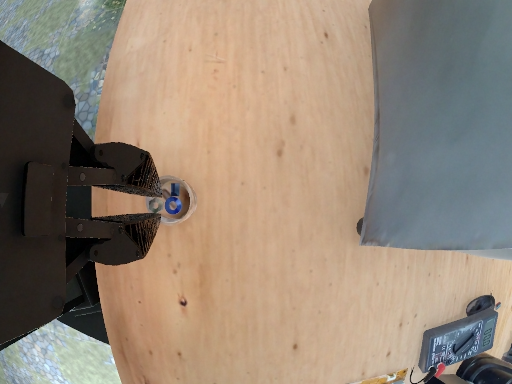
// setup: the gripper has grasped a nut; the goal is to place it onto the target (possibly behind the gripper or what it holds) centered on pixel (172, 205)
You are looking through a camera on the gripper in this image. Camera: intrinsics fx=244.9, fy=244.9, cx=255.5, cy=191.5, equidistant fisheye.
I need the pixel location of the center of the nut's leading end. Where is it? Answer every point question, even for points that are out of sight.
[157, 205]
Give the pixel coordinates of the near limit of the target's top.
[181, 205]
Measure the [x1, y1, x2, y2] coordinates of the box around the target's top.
[164, 196, 181, 214]
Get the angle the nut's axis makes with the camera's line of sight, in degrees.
19.2°
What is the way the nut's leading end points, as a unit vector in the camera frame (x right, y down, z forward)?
[-0.07, 0.06, 1.00]
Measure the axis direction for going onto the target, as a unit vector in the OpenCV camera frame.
[-0.06, 0.06, 1.00]
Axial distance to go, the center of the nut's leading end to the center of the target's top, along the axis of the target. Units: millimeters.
Hard to tell from this far: roughly 8 to 31 mm. A closer look would help.
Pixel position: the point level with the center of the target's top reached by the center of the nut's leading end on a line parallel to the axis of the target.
[163, 205]
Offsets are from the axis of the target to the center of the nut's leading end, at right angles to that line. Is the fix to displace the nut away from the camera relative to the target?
No
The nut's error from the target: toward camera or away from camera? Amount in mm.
Away from camera, 8.5 mm.
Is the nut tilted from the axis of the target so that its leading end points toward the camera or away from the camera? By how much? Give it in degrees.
Unclear from this view: probably between 5.0° toward and 40.0° away. A closer look or another angle would help.
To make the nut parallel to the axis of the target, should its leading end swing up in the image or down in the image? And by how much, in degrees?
Can't tell exactly from this view: somewhere between 8.0° up and 35.0° down. A closer look or another angle would help.
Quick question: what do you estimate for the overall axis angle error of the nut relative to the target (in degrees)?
0.3°
